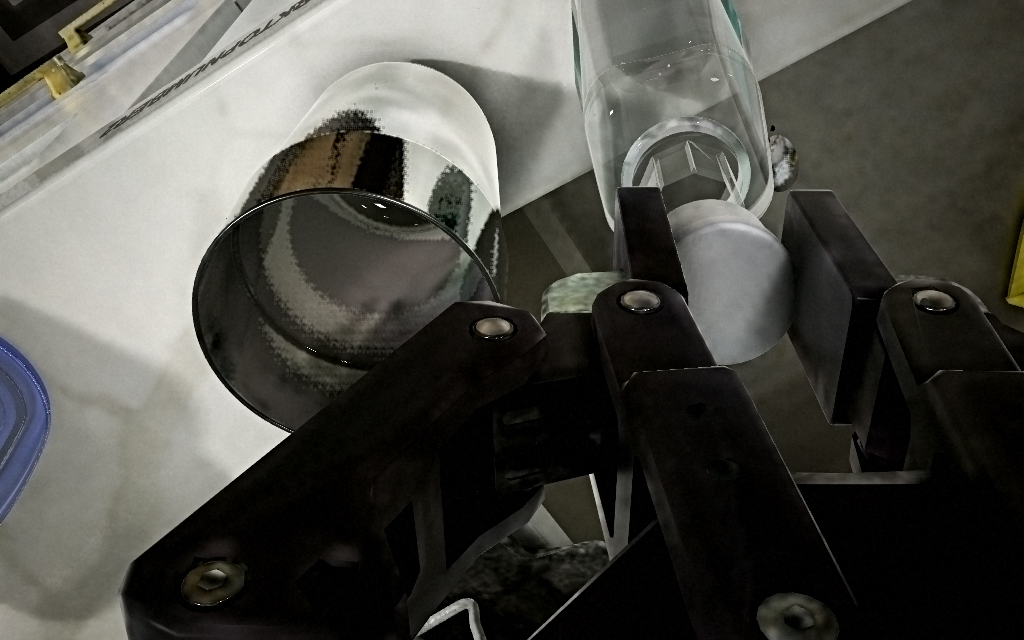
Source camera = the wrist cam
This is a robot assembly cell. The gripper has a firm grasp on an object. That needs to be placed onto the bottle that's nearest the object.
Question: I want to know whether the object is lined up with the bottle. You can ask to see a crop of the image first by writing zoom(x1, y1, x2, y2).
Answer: zoom(570, 90, 910, 430)
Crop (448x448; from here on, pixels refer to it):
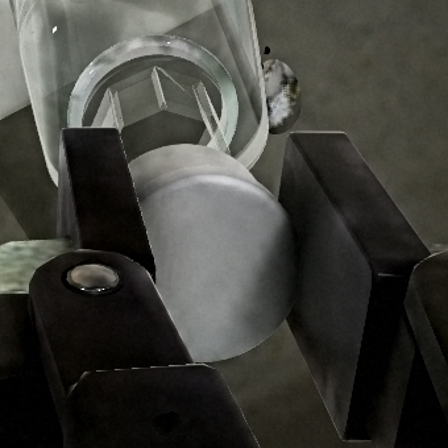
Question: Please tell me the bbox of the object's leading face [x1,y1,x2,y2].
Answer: [91, 143, 268, 312]
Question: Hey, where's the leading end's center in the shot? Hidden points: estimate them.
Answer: (179, 229)
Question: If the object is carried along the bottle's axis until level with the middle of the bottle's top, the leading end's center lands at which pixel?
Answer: (170, 190)
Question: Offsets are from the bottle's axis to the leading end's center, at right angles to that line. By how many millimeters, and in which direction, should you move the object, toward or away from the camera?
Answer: 5 mm toward the camera
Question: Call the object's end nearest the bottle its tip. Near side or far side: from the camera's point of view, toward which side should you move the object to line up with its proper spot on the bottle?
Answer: Near side
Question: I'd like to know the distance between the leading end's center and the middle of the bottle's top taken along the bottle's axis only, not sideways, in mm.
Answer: 11 mm
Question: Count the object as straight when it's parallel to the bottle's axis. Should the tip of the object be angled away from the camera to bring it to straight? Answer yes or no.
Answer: no
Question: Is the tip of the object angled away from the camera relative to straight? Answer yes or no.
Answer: yes
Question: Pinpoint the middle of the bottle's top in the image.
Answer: (163, 160)
